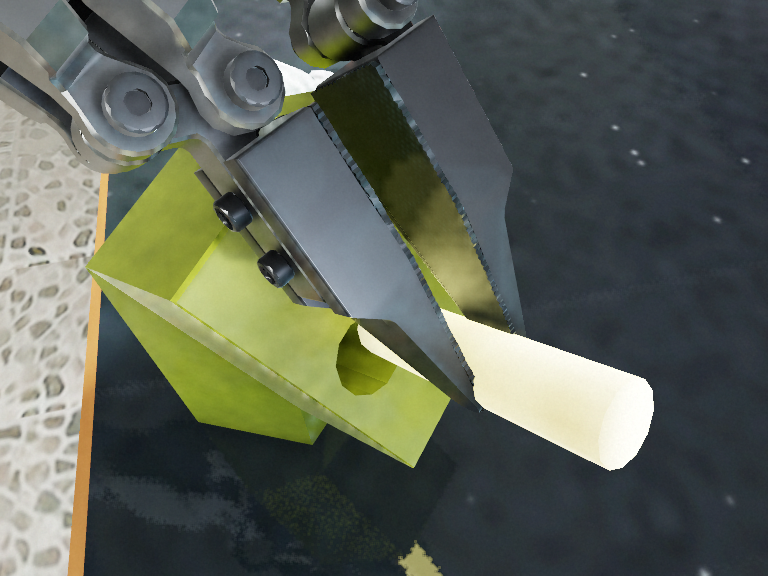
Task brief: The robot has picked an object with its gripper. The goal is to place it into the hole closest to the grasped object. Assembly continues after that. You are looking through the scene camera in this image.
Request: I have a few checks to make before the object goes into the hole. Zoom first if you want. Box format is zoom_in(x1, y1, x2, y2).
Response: zoom_in(230, 100, 590, 460)
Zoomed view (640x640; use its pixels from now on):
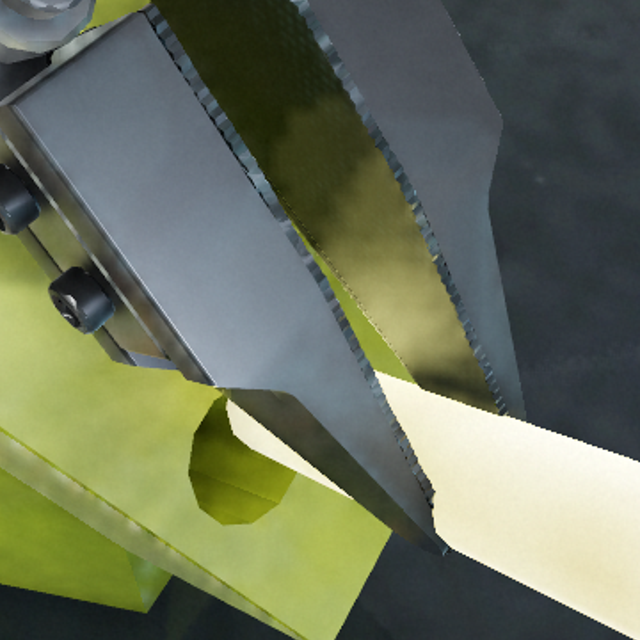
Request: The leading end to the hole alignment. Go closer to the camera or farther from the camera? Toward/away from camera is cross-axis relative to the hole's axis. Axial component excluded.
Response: farther
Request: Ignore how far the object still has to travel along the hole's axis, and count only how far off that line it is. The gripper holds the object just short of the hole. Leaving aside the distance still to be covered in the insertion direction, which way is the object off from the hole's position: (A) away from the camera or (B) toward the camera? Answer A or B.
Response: B
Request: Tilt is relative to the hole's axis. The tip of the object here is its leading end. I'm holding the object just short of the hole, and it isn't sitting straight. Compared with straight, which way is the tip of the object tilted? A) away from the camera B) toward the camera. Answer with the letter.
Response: A
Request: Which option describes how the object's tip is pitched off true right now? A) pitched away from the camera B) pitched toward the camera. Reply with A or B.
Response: A
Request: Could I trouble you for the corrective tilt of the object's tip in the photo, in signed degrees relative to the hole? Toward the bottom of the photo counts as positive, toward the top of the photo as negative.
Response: +4.7°
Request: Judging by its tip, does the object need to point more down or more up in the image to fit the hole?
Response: down
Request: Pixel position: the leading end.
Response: [273, 395]
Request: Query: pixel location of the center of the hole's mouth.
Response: [248, 453]
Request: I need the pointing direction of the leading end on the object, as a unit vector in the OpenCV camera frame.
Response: [-0.60, -0.21, 0.77]
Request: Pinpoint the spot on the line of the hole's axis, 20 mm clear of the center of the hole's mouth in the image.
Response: [357, 492]
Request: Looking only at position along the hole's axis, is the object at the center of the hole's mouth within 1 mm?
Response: no
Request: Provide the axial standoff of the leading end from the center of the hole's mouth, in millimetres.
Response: 7.0 mm
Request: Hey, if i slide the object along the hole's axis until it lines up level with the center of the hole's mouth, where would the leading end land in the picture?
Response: [237, 385]
